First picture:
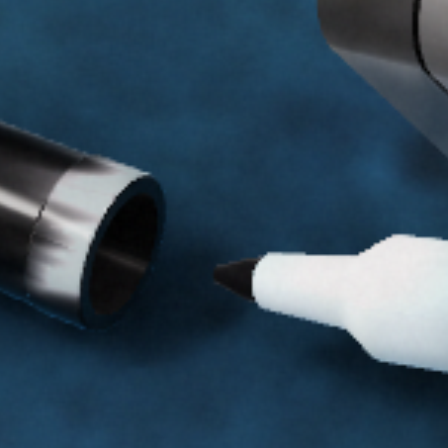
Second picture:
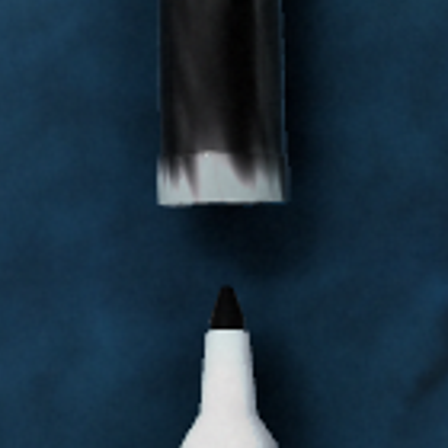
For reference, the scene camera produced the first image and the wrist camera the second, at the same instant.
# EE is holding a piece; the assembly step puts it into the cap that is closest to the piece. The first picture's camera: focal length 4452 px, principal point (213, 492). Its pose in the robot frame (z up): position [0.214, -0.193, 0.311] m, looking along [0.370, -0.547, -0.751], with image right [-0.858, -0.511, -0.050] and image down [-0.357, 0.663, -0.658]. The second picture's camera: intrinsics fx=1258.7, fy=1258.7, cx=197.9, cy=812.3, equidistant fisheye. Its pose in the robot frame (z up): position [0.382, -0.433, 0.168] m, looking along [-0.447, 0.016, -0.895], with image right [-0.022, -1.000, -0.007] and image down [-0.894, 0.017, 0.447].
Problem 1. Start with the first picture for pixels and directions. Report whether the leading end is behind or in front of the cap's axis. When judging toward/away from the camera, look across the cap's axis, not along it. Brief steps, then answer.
The first picture: leading end at (218, 274), cap at (123, 254)
The second picture: leading end at (226, 287), cap at (223, 204)
Let g be the gap along the axis, d the offset away from the first picture's camera, and s the offset downward in the first picture
s ≈ -1.5 mm
In the first picture it looks 8.9 mm out along the axis: 0.91 g + 0.41 d = 8.9
In the second picture it looks 0.2 mm across the axis (right is positive): 0.62 d - 0.79 s = 0.2
Solving: g = 10.5 mm, d = -1.6 mm
Answer: In front
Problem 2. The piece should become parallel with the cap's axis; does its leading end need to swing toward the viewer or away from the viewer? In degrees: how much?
15° toward
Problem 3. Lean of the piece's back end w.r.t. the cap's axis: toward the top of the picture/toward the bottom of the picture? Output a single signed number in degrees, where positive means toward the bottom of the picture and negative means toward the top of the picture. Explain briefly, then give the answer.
Leading end at (218, 274)
20 mm back along its center line: (392, 298)
If it were straight, that would be at (404, 347)
The difference has a component of 41.4 px toward the top of the picture
At about 10.92 px/mm, that's 41.4 / 10.92 = 3.8 mm
Its back end leans asin(3.8 / 20) = 11° that way, so its leading end points toward the bottom of the picture
Answer: -11
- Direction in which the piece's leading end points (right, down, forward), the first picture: [-0.80, -0.14, 0.59]
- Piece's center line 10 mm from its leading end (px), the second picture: (227, 365)
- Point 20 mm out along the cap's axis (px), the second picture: (226, 361)
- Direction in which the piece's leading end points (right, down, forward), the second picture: [-0.01, -0.99, -0.15]
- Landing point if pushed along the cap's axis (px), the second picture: (225, 204)
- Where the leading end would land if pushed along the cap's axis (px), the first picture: (123, 237)
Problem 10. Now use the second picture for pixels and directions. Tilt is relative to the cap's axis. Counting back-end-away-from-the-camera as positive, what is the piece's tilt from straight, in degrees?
-18 degrees
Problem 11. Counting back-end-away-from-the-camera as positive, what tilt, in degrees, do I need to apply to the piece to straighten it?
18 degrees
